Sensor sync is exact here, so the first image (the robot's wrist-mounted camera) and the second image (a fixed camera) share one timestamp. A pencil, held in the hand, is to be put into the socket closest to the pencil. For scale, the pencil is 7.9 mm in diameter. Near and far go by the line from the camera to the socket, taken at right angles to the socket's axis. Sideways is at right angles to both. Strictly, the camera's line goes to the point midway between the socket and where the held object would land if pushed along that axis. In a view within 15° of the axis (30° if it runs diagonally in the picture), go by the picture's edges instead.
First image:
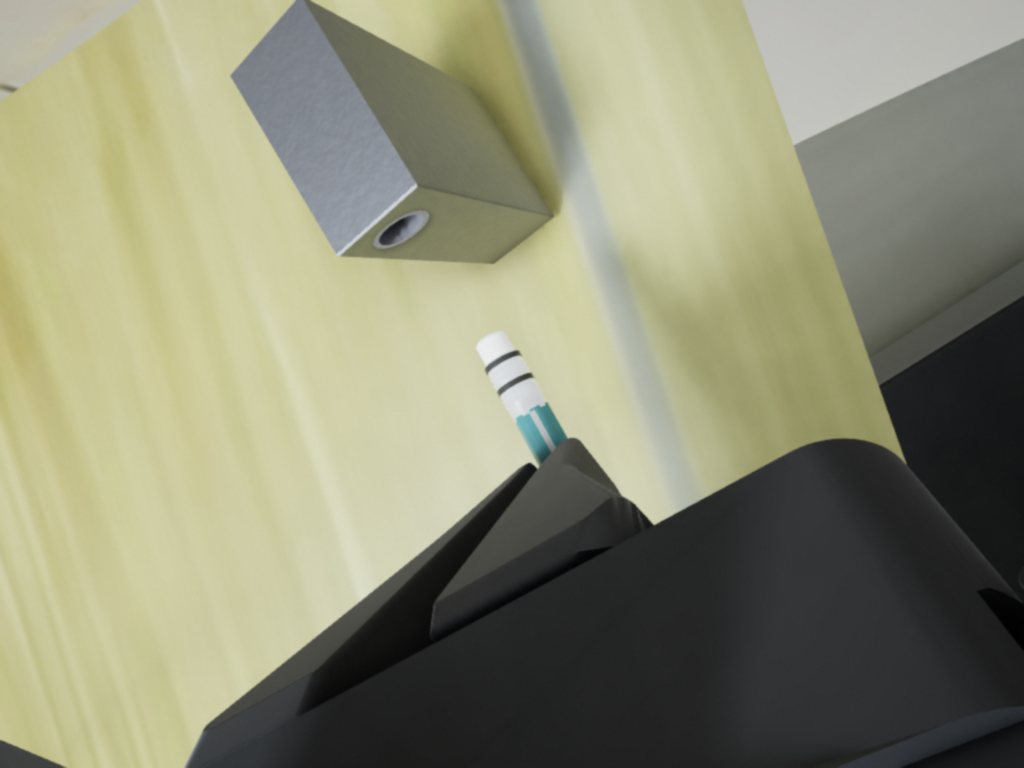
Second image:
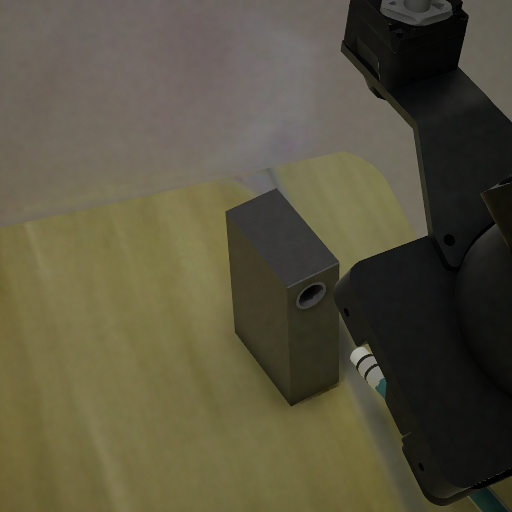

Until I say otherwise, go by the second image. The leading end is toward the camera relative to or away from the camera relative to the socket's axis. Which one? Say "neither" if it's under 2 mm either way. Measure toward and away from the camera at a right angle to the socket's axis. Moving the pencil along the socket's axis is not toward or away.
away
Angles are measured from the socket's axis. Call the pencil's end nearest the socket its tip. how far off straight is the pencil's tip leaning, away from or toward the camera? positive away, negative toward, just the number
+5°
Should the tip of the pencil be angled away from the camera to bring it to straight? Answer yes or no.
no
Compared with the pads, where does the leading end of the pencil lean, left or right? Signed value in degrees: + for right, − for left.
0
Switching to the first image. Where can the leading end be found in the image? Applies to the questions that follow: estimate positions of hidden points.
(489, 338)
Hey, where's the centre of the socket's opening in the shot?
(401, 230)
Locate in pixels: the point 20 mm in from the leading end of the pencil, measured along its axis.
(538, 425)
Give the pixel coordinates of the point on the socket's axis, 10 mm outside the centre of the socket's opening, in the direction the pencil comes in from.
(427, 272)
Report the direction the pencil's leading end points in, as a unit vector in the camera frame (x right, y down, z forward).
[-0.48, -0.86, 0.18]
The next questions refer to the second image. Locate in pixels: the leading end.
(357, 353)
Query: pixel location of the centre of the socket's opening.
(311, 295)
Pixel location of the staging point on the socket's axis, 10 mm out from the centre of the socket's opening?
(326, 314)
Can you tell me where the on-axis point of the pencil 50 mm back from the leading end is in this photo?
(441, 449)
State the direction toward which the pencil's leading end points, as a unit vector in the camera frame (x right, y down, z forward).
[-0.50, -0.58, 0.64]
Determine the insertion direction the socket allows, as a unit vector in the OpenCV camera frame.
[-0.51, -0.64, 0.58]
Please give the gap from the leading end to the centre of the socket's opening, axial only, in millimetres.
27.0 mm
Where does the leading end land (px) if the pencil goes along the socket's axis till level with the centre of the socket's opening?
(315, 302)
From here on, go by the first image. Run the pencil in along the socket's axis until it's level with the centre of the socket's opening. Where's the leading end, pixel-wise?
(420, 226)
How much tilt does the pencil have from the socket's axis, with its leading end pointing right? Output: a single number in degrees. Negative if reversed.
2
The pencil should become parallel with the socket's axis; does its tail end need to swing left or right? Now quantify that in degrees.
right, 2°
